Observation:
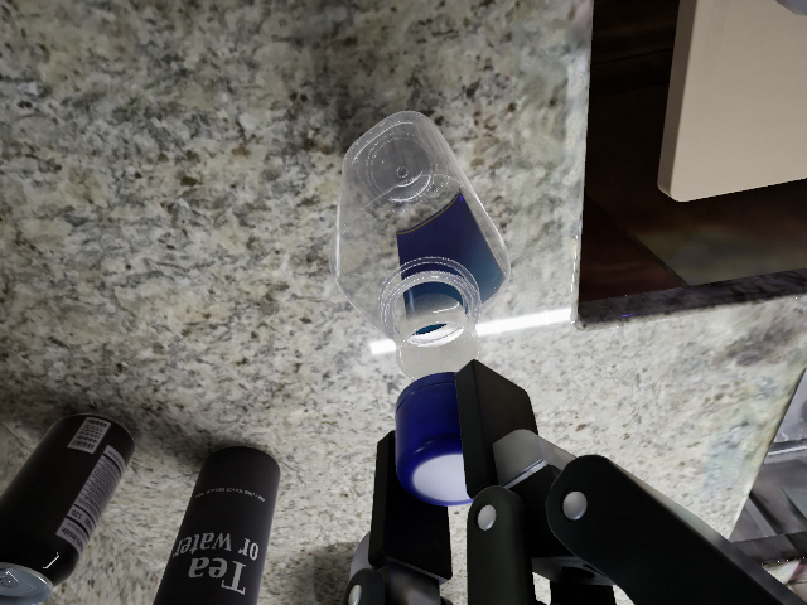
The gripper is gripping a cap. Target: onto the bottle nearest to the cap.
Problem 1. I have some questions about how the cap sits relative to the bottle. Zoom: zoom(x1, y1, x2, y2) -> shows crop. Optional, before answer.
zoom(310, 220, 590, 500)
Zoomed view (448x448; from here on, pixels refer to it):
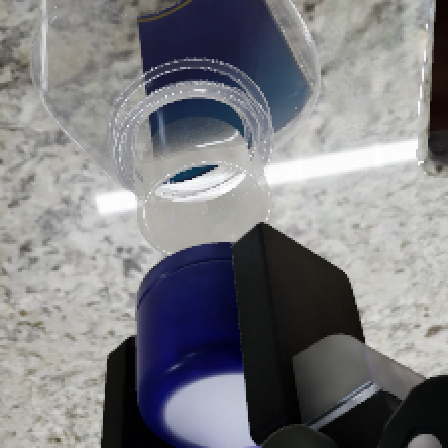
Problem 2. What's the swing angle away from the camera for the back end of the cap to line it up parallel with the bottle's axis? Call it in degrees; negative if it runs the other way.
-1
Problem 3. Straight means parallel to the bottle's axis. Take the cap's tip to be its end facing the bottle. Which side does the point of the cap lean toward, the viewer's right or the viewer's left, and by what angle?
The viewer's right, 4°
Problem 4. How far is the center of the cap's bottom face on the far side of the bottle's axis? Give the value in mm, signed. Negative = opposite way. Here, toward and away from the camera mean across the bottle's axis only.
14.6
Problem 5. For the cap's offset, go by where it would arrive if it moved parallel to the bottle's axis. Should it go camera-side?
Yes.
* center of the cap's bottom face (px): (218, 301)
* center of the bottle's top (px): (205, 212)
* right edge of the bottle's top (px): (273, 199)
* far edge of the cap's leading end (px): (229, 352)
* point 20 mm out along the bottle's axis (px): (221, 293)
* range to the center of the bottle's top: 13.4 cm
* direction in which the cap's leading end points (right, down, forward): [-0.01, -0.58, 0.82]
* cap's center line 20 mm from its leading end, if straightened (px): (236, 393)
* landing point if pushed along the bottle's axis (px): (212, 269)
